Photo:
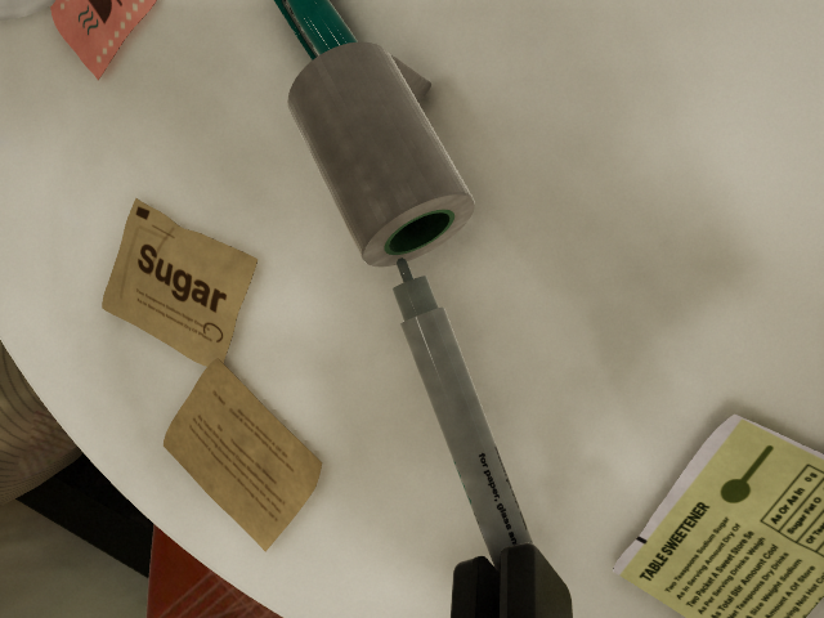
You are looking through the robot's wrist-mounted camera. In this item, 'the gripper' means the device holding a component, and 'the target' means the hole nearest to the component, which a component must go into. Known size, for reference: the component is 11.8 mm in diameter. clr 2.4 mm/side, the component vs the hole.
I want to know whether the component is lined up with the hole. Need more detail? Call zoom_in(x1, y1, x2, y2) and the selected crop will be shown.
zoom_in(250, 140, 540, 430)
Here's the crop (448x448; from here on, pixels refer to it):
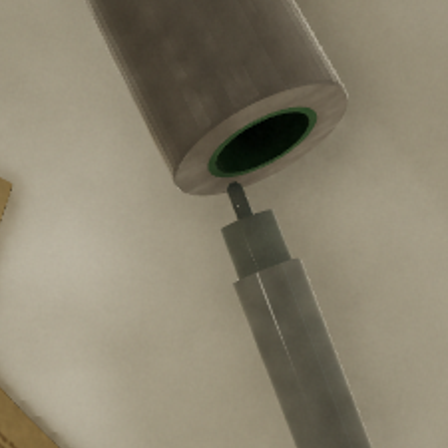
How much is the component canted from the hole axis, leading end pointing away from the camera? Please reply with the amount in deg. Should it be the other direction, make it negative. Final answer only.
-11
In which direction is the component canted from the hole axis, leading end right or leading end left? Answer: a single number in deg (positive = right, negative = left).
+7
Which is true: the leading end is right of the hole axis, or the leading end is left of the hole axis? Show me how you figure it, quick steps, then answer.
Leading end at [232, 182], hole at [262, 143]
Gap along the axis ≈ 2.6 mm
Pushed straight in, it lands at [225, 168]
Its miss has a component of 45.1 px left
Scale that way ≈ 6.22 px/mm
Offset = 45.1 / 6.22 = 7.3 mm
=> left
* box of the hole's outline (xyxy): [215, 112, 309, 172]
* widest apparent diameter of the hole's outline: 104 px
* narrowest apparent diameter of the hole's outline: 39 px
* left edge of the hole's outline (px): [216, 168]
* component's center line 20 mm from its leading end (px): [276, 297]
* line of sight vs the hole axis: 68°
